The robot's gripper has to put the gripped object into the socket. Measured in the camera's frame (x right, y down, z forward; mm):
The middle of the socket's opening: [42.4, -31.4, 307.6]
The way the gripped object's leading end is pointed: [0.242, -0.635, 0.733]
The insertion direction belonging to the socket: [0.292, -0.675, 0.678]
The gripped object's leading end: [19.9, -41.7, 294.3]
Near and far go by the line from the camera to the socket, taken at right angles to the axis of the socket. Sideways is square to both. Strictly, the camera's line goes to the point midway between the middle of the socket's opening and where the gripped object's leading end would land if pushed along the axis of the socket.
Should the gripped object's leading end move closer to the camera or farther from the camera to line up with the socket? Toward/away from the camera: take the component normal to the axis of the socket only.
Farther
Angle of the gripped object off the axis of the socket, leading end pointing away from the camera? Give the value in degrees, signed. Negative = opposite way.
4
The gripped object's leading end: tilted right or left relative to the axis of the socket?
Left
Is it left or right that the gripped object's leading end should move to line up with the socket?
Right
